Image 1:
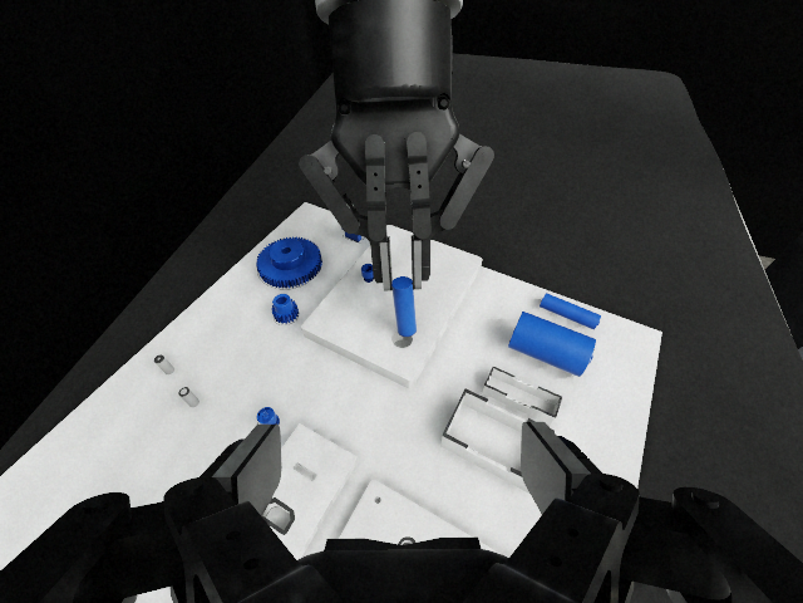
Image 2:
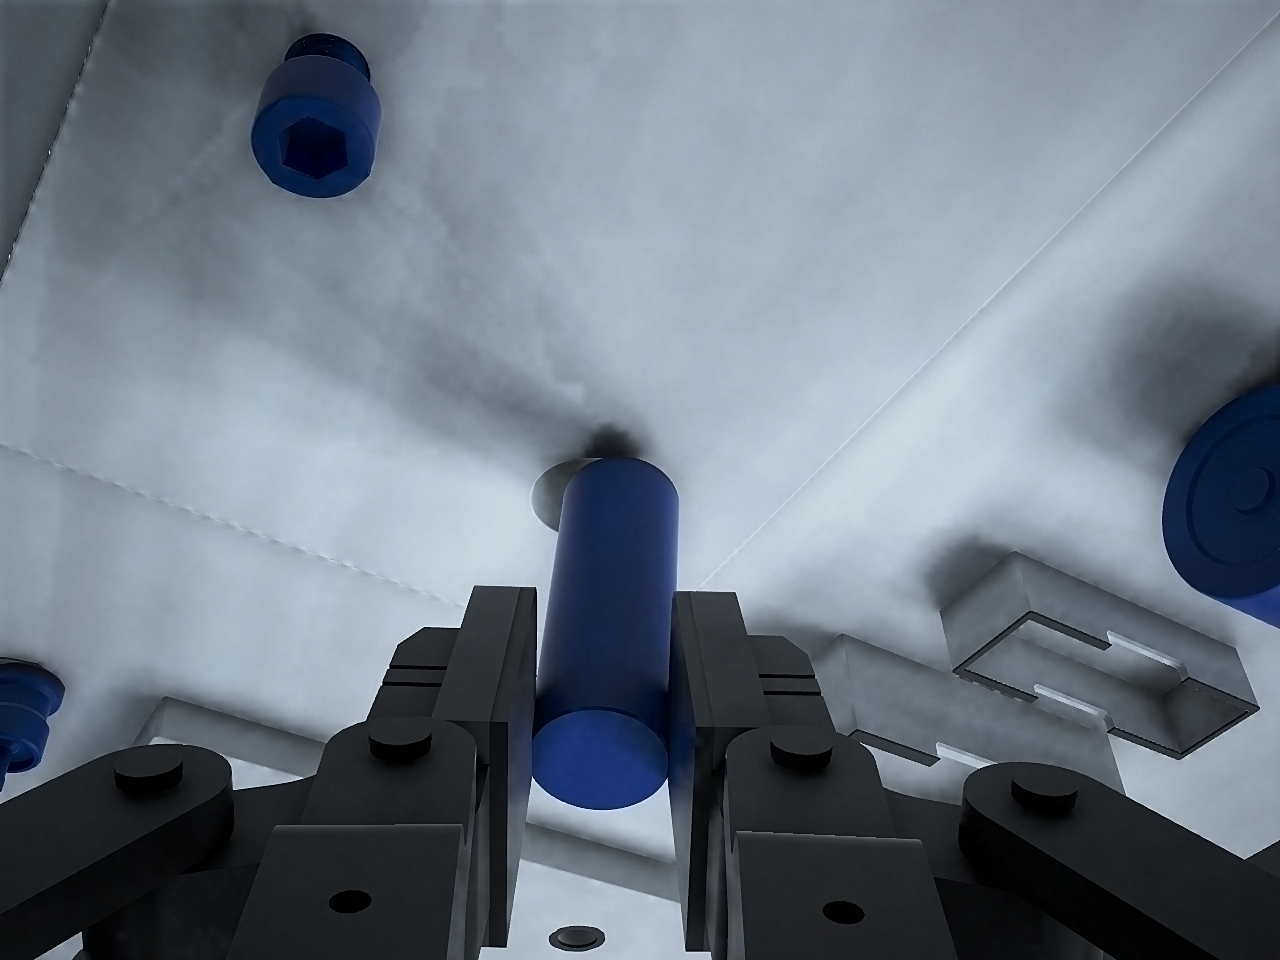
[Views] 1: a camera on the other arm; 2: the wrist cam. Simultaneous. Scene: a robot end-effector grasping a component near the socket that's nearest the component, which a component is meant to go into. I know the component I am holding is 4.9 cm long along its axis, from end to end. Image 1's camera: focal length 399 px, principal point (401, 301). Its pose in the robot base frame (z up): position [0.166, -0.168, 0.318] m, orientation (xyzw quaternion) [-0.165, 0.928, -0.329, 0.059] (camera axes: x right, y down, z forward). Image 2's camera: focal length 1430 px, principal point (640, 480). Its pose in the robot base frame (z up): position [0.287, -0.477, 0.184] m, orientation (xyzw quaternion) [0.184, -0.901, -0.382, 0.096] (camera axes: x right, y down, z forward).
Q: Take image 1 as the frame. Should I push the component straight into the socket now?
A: No. Swing the component's tail end 5 degrees right and 12 degrees to the near side, pivoting on its leading end. Shift the component 4 mm left and 5 mm to the near side. Then slide it straight in.
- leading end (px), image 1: (407, 330)
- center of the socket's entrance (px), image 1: (402, 339)
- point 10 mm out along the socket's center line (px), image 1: (402, 332)
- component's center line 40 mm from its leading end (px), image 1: (403, 292)
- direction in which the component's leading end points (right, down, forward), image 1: [0.09, 0.77, 0.63]
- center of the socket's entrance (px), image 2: (590, 500)
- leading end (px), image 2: (621, 502)
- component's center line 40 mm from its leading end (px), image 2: (603, 704)
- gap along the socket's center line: 5 mm
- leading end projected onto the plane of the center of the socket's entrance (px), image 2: (620, 476)
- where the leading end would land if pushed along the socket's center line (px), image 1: (407, 334)
